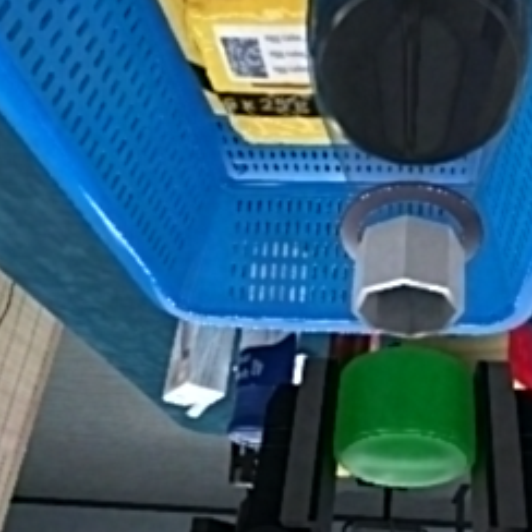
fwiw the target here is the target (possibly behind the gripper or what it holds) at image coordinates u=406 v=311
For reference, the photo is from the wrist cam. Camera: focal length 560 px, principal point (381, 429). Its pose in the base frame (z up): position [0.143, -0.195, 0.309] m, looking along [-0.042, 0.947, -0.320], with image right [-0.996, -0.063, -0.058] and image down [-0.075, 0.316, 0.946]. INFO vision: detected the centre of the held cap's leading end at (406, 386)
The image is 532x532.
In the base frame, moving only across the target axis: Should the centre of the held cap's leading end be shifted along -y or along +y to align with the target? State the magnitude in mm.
-y, 7.5 mm
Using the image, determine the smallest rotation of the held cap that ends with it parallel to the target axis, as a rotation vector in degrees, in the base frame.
[-9, 0, 0]
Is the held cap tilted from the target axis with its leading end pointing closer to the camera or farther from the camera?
Farther
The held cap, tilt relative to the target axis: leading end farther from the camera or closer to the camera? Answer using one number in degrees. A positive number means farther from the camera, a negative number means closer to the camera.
9.1
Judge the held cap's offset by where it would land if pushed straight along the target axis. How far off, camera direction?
7.6 mm too far from the camera.
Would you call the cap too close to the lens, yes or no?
No
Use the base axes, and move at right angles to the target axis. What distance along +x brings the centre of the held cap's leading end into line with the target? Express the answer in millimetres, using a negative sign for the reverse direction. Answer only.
1.3
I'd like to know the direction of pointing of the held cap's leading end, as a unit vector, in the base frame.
[0.00, 0.16, -0.99]
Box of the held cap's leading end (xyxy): [339, 346, 473, 418]
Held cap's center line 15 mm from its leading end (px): (404, 445)
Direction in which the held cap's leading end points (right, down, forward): [0.05, -0.88, 0.47]
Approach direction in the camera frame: [0.06, -0.95, 0.32]
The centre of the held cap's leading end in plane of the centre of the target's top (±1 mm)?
No
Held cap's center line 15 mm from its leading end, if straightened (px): (403, 449)
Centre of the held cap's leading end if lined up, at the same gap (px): (403, 372)
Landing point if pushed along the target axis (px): (409, 328)
